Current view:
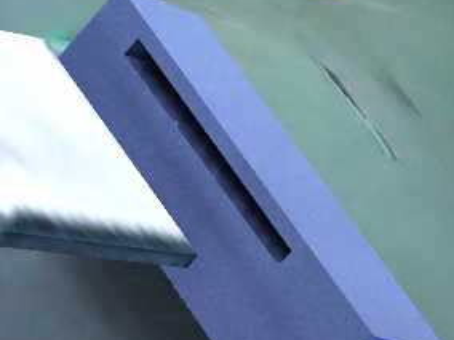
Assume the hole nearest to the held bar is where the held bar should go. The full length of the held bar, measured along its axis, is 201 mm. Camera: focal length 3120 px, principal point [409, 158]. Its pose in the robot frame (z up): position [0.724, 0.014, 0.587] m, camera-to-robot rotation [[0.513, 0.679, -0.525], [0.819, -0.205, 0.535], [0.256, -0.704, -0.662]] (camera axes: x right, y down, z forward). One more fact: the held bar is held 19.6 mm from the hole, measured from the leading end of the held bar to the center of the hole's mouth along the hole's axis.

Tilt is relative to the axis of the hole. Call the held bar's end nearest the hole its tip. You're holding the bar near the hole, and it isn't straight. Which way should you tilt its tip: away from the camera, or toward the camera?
away
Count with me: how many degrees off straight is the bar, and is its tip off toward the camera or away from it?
2 degrees, toward the camera.
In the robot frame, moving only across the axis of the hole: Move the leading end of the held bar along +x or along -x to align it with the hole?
+x
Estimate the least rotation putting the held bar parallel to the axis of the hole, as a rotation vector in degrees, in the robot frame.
[-7, -1, -1]
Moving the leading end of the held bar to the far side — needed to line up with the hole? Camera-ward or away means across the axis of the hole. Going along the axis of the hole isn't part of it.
No
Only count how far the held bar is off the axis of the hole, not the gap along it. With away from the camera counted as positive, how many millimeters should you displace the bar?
-11.5 mm
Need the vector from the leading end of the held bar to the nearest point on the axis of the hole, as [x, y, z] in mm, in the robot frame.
[6.2, 6.6, 10.4]
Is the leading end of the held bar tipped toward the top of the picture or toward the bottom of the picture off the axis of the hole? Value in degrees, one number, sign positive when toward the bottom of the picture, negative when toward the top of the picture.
-7
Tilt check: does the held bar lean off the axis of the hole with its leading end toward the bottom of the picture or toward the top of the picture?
Up
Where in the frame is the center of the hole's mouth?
[205, 149]
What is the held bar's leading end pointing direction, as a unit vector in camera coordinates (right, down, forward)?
[0.61, 0.11, 0.78]
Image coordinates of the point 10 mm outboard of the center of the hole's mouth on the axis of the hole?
[180, 141]
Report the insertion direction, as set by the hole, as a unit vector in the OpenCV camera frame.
[0.55, 0.21, 0.81]
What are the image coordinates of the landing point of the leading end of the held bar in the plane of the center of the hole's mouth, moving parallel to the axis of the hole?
[162, 167]
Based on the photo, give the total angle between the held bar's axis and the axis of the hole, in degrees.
7°
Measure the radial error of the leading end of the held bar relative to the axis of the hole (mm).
13.8 mm
